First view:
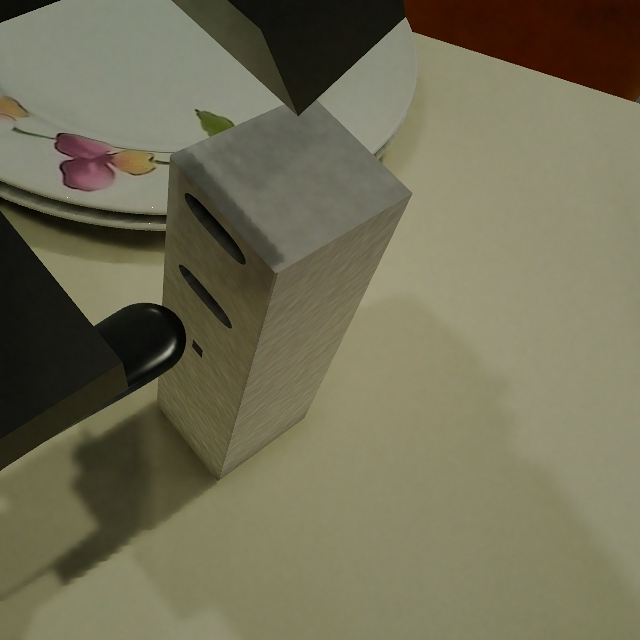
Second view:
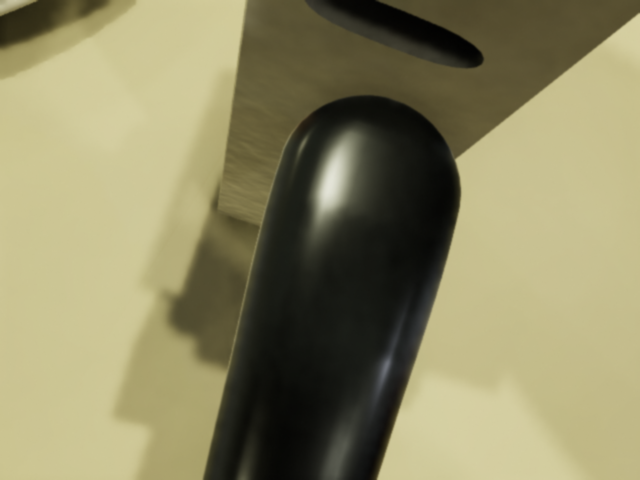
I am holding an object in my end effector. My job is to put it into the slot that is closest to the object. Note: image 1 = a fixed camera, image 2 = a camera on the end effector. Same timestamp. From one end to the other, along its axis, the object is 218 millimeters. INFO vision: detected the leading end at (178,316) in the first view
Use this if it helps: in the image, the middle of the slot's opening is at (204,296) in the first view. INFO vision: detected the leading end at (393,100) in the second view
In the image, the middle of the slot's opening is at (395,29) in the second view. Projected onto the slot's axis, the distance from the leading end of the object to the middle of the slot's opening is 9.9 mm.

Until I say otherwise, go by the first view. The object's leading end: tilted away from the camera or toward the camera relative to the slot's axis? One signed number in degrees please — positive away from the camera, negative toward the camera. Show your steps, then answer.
Leading end at (178,316)
10 mm back along its center line: (146,338)
If it were straight, that would be at (145,335)
The difference has a component of 0.8 px away from the camera
At about 1.15 px/mm, that's 0.8 / 1.15 = 0.7 mm
Its tail end leans asin(0.7 / 10) = 4° that way, so its leading end points toward the camera
=> -4

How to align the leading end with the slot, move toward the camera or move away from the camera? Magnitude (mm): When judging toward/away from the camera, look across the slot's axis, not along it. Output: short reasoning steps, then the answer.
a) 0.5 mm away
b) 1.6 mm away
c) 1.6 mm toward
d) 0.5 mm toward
The first view: leading end at (178,316), slot at (204,296)
The second view: leading end at (393,100), slot at (395,29)
Let g be the gap along the axis, d the offset away from the first view's camera, and s the offset downward in the first view
s ≈ 1.2 mm
In the first view it looks 8.6 mm out along the axis: 0.93 g + 0.37 d = 8.6
In the second view it looks 1.9 mm across the axis (right is positive): -0.59 d + 0.81 s = 1.9
Solving: g = 9.9 mm, d = -1.6 mm
=> b

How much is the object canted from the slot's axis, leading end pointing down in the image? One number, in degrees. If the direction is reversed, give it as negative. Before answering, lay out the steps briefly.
Leading end at (178,316)
10 mm back along its center line: (146,338)
If it were straight, that would be at (145,335)
The difference has a component of 2.4 px down in the image
At about 3.97 px/mm, that's 2.4 / 3.97 = 0.6 mm
Its tail end leans asin(0.6 / 10) = 3° that way, so its leading end points up in the image
=> -3
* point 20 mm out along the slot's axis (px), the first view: (141,332)
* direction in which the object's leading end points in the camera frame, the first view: [0.73, -0.54, 0.41]
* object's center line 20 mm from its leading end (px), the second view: (351,266)
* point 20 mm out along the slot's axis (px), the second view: (356,175)
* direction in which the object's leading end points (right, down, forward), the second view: [0.25, -0.95, 0.19]
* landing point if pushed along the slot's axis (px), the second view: (411,30)
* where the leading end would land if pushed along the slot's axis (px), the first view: (209,298)

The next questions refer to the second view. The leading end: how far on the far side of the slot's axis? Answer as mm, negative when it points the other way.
-0.6
